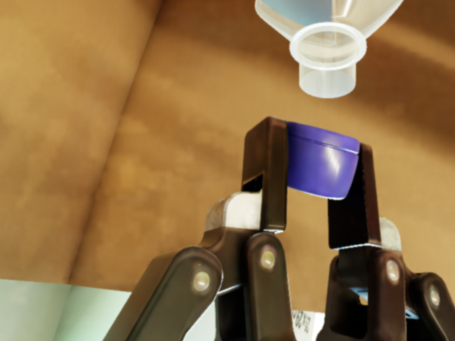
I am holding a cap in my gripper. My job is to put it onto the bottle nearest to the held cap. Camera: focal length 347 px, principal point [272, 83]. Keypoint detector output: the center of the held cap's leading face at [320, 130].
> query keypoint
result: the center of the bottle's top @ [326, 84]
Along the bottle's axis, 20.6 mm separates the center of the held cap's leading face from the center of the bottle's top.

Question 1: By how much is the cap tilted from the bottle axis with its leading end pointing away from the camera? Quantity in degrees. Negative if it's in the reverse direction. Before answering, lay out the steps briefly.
If it were straight, the cap would be seen about 66° from end-on
It's seen about 87° from end-on
Its rear end leans 87 - 66 = 21° away from the camera, so its leading end points toward the camera
So: -21
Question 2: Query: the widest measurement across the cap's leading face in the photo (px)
81 px
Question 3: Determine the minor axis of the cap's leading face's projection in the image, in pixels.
5 px
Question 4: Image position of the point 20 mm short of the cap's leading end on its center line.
[307, 183]
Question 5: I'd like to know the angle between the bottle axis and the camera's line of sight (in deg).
59°
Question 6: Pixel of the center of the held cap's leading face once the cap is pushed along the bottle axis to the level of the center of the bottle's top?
[321, 84]
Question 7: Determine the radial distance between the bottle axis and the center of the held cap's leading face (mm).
2.2 mm
